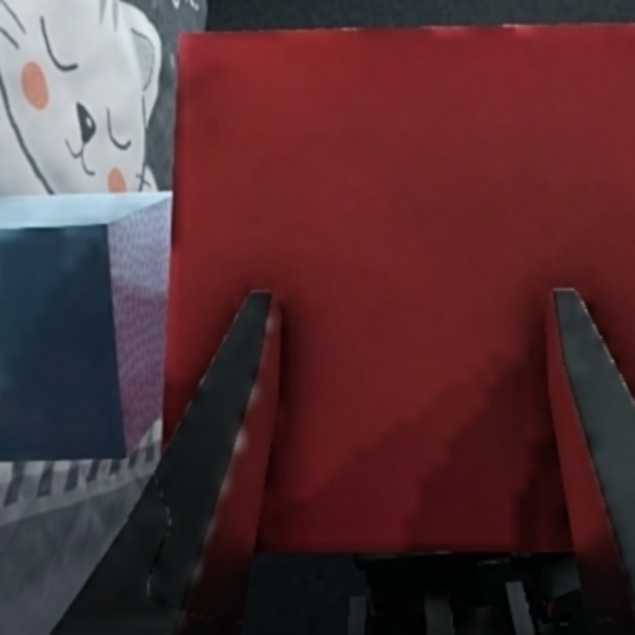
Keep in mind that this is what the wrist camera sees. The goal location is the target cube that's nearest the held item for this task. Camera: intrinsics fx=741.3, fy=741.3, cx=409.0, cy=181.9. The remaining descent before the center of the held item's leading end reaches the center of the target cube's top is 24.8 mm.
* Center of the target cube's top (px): x=158, y=309
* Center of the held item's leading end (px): x=231, y=288
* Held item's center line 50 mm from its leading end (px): x=423, y=285
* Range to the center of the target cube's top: 22.4 cm
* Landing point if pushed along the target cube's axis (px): x=137, y=290

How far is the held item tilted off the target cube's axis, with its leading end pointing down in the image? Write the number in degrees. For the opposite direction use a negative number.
-1

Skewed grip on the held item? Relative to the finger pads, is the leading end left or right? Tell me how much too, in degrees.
Left, 89 degrees

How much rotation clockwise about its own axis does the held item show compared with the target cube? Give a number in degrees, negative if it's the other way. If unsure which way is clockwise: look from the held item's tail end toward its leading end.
18

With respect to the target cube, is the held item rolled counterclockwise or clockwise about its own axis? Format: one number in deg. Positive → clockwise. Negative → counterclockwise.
18

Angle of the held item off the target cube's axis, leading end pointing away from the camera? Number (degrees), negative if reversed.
0

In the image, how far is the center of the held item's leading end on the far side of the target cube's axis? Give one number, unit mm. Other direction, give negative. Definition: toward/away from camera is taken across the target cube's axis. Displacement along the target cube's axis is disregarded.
-16.6
